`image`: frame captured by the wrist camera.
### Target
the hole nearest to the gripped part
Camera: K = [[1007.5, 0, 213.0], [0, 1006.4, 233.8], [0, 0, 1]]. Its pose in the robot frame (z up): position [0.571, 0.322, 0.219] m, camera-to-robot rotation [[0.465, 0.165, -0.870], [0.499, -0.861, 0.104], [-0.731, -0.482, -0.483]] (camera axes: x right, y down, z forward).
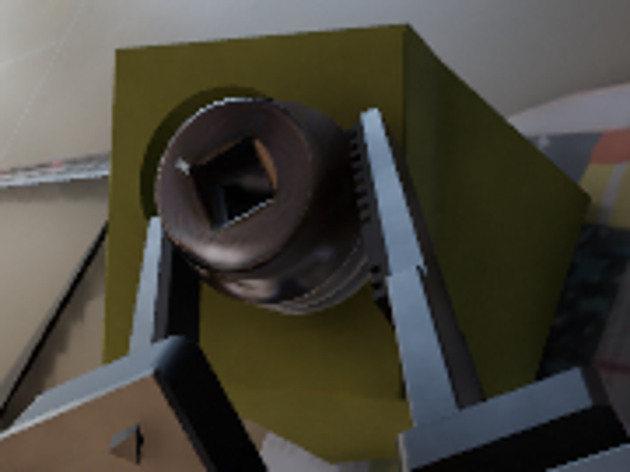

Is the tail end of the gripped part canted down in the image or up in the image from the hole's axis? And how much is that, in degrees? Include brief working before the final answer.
Leading end at (301, 219)
30 mm back along its center line: (248, 191)
If it were straight, that would be at (251, 204)
The difference has a component of 11.7 px up in the image
At about 5.03 px/mm, that's 11.7 / 5.03 = 2.3 mm
Its tail end leans asin(2.3 / 30) = 4° that way, so its leading end points down in the image
Answer: up, 4 deg
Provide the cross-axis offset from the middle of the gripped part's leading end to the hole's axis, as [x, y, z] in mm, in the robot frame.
[-18.2, 0.2, 13.7]
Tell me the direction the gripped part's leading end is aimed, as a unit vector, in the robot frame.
[-0.55, 0.16, -0.82]
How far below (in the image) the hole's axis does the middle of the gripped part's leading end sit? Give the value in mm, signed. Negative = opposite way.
3.4
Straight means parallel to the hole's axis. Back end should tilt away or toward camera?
toward
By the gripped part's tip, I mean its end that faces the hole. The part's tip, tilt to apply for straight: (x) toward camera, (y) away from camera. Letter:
y
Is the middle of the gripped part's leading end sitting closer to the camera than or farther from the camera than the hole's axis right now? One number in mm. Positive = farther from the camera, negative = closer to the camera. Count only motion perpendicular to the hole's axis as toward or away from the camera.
-22.5
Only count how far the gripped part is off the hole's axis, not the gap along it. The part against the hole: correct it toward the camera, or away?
away
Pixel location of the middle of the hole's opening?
(223, 179)
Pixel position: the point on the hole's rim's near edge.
(309, 205)
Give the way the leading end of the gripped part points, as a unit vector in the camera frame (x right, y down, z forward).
[0.43, 0.17, 0.89]
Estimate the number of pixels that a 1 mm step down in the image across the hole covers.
4.2
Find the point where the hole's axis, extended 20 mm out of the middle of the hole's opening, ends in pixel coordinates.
(186, 167)
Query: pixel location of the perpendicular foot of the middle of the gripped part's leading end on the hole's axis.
(219, 178)
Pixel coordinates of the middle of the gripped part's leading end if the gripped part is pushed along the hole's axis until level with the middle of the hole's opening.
(304, 220)
